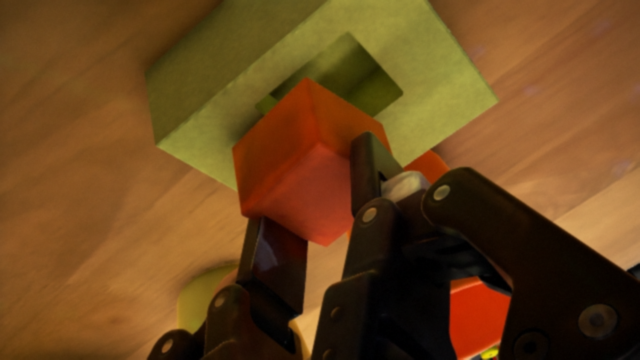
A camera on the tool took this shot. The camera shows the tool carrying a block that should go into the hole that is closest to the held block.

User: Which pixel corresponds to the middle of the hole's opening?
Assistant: (332,99)
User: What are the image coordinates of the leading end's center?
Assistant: (308,135)
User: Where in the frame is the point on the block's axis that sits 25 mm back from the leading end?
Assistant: (321,194)
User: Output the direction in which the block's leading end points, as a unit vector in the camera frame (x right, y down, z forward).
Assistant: [-0.18, -0.77, 0.62]
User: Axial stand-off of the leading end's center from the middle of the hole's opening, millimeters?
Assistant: 5 mm
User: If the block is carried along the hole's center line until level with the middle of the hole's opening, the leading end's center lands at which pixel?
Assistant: (304,124)
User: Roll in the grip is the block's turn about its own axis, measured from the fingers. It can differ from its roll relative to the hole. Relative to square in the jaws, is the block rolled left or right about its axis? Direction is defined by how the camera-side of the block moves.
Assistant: Left
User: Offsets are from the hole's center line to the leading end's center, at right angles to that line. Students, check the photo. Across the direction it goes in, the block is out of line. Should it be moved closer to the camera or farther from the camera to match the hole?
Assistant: Closer
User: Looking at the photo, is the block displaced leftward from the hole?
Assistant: Yes
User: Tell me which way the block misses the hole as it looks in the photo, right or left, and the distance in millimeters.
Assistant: Left, 12 millimeters
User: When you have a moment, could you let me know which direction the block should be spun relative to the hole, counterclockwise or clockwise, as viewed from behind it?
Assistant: Clockwise
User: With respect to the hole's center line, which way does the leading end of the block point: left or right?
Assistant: Right
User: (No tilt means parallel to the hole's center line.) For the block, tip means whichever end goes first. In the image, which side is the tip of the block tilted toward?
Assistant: Right
